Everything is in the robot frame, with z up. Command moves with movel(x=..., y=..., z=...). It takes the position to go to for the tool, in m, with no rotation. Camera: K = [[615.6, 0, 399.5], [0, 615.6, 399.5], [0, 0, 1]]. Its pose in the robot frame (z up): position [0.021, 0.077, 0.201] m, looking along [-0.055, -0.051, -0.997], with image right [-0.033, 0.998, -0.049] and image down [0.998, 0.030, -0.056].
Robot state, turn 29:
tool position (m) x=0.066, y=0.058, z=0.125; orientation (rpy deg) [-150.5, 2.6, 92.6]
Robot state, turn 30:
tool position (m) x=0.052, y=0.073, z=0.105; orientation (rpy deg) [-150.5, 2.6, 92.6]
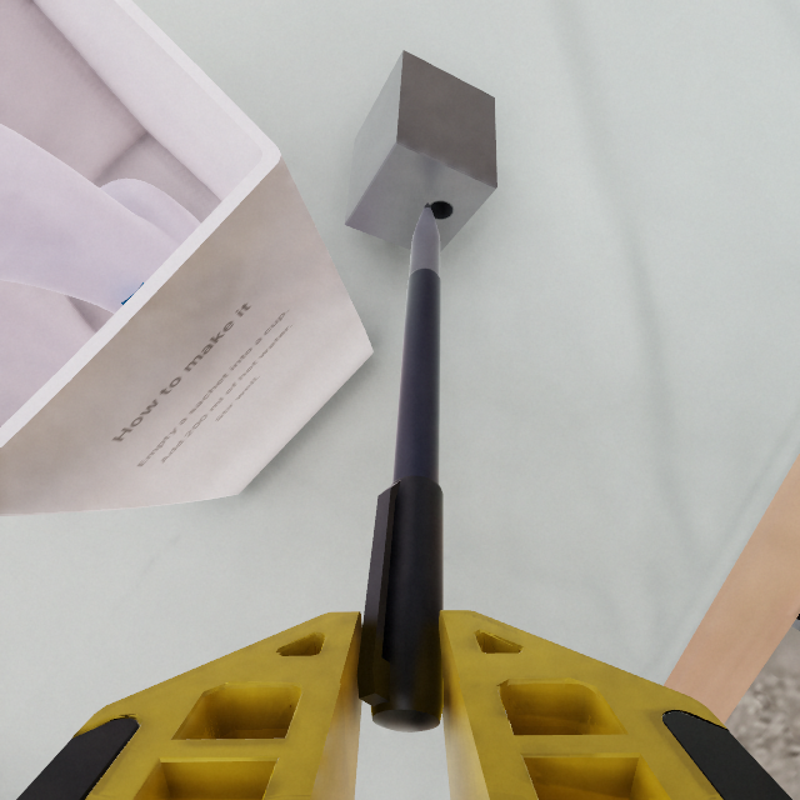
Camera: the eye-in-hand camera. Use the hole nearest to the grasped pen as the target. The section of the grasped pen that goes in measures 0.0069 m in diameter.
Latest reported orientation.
[-150.5, 2.6, 92.6]
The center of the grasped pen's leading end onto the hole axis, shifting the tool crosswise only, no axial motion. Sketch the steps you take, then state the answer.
Now at x=0.052, y=0.073, z=0.105
Move by x=0.002, y=0.004, z=-0.005
x: 0.052 + 0.002 = 0.054
y: 0.073 + 0.004 = 0.077
z: 0.105 - 0.005 = 0.100
So: movel(x=0.054, y=0.077, z=0.100)
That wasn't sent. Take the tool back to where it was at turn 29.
movel(x=0.066, y=0.058, z=0.125)
